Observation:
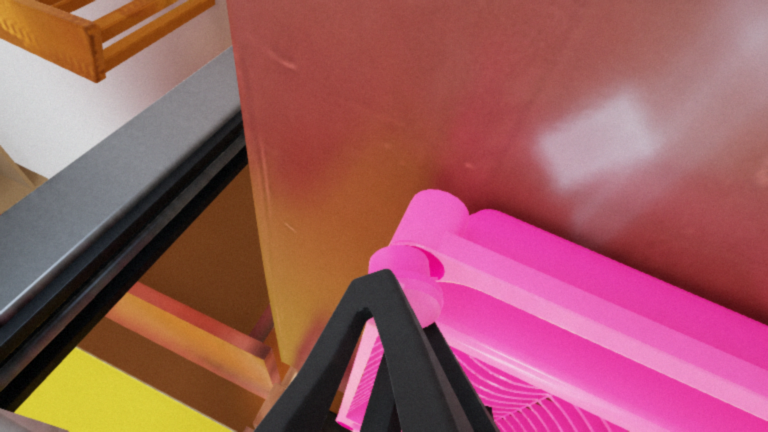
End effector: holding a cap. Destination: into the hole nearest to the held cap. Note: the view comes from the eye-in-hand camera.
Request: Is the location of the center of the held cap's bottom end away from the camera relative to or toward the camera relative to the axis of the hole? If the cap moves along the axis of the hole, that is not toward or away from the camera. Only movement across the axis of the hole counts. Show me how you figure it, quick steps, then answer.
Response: Leading end at (398, 264), hole at (416, 264)
Gap along the axis ≈ 12.2 mm
Pushed straight in, it lands at (410, 240)
Its miss has a component of 19.1 px toward the camera
Scale that way ≈ 1.38 px/mm
Offset = 19.1 / 1.38 = 13.8 mm
Answer: toward

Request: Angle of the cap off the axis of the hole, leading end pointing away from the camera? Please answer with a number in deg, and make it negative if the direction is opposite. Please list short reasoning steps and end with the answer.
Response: Leading end at (398, 264)
10 mm back along its center line: (399, 287)
If it were straight, that would be at (388, 286)
The difference has a component of 2.1 px toward the camera
At about 1.35 px/mm, that's 2.1 / 1.35 = 1.6 mm
Its back end leans asin(1.6 / 10) = 9° that way, so its leading end points away from the camera
Answer: 9

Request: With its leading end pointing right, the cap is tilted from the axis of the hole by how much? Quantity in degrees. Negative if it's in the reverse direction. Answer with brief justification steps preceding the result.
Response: Leading end at (398, 264)
10 mm back along its center line: (399, 287)
If it were straight, that would be at (388, 286)
The difference has a component of 10.1 px right
At about 2.84 px/mm, that's 10.1 / 2.84 = 3.6 mm
Its back end leans asin(3.6 / 10) = 21° that way, so its leading end points left
Answer: -21
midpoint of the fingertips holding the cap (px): (393, 297)
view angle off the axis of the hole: 58°
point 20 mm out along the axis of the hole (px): (399, 304)
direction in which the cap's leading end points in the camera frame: [0.01, -0.70, 0.71]
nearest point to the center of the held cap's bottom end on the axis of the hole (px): (406, 288)
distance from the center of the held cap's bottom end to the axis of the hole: 15.2 mm
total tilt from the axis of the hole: 23°
